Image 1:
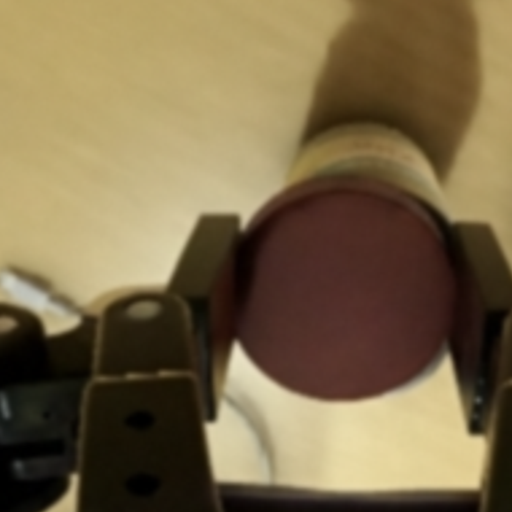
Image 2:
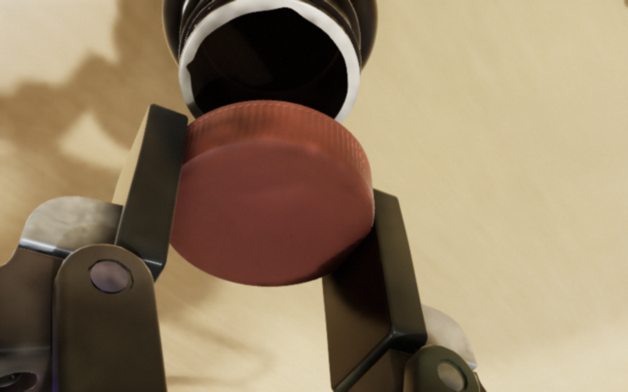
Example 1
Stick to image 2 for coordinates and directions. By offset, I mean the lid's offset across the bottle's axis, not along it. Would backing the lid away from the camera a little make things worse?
Yes
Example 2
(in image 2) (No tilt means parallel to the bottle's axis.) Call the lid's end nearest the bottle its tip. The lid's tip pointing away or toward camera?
toward
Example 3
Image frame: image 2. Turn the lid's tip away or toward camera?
away
